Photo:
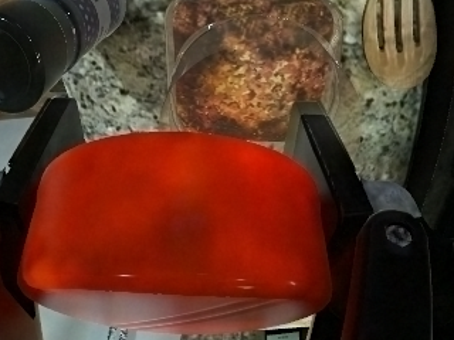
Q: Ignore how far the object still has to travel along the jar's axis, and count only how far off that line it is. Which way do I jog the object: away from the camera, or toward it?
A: toward

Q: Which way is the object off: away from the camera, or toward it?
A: away

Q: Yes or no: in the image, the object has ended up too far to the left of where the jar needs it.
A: Yes

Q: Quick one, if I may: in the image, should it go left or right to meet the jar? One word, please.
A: right

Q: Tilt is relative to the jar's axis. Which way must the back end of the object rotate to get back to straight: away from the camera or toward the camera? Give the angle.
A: Toward the camera, 15.5°

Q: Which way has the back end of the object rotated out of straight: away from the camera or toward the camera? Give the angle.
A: Away from the camera, 15.5°

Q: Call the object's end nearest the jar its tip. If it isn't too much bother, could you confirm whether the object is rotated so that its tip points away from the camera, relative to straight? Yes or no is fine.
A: No

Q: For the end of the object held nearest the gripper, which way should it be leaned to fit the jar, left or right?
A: left

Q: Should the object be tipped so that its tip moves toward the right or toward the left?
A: Its tip should move toward the right.

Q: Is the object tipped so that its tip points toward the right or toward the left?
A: Its tip points toward the left.
